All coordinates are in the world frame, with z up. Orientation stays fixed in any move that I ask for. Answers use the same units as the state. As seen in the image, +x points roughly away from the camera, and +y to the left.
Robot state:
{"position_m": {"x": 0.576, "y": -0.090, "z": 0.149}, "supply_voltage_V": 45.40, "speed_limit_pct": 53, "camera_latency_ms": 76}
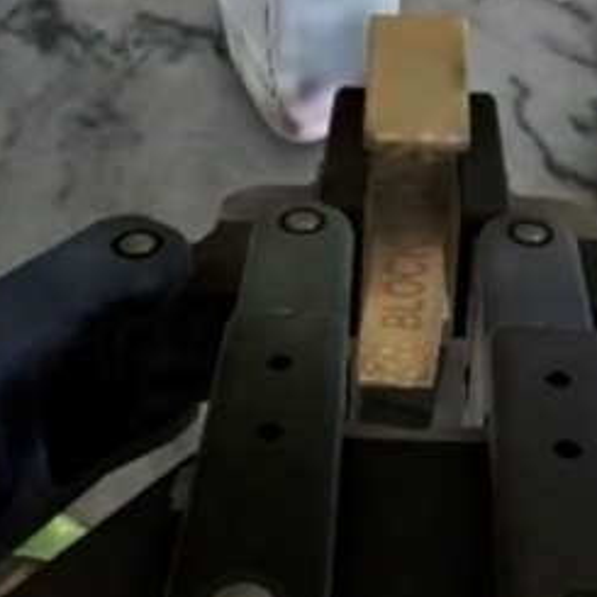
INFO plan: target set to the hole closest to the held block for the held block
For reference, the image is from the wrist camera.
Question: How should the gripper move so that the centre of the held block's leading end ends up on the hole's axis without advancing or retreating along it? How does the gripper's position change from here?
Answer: {"x": 0.003, "y": 0.000, "z": 0.000}
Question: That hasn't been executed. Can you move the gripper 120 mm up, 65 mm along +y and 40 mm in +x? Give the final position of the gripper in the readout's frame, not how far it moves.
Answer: {"x": 0.616, "y": -0.025, "z": 0.269}
